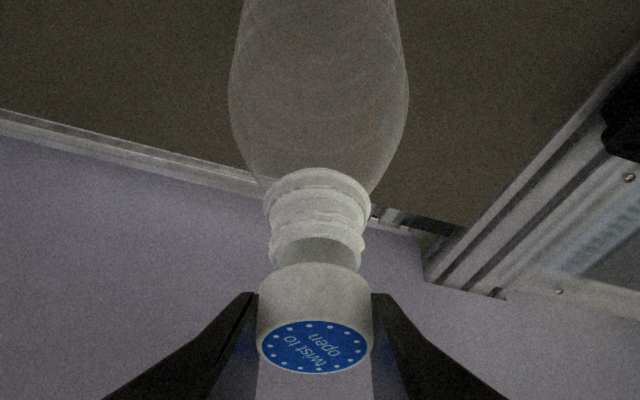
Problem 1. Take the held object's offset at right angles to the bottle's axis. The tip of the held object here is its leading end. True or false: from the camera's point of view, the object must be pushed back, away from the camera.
False
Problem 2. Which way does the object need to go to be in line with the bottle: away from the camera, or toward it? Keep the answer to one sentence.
It needs to go toward the camera.
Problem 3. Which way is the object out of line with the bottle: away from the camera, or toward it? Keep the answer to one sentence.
It is out of line away from the camera.
